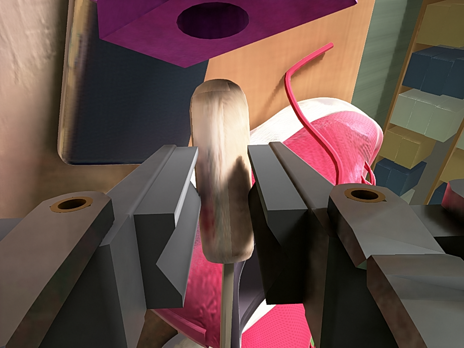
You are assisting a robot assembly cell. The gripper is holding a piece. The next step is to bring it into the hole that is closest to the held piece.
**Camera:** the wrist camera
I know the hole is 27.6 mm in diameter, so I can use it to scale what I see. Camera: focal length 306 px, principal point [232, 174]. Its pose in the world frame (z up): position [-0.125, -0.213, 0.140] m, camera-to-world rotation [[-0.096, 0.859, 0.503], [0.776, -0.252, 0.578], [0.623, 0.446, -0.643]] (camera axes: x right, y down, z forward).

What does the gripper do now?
It's lined up and straight, so push it straight in.
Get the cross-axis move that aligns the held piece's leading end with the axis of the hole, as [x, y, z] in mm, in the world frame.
[0.3, 0.3, -0.3]
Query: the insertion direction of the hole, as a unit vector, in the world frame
[-0.85, 0.20, -0.49]
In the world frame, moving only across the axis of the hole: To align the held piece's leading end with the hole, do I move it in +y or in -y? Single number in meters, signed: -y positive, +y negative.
0.000
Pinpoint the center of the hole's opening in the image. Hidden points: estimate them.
[213, 22]
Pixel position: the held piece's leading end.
[217, 81]
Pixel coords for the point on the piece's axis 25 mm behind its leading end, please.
[221, 146]
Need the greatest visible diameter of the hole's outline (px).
72
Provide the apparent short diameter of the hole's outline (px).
37
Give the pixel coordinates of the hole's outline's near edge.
[211, 1]
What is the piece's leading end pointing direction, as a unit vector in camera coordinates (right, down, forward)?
[-0.06, -1.00, -0.03]
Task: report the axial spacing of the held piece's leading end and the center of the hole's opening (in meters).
0.023
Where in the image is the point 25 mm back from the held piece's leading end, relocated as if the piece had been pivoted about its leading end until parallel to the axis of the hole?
[221, 146]
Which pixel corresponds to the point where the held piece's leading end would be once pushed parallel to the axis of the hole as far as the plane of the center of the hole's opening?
[213, 22]
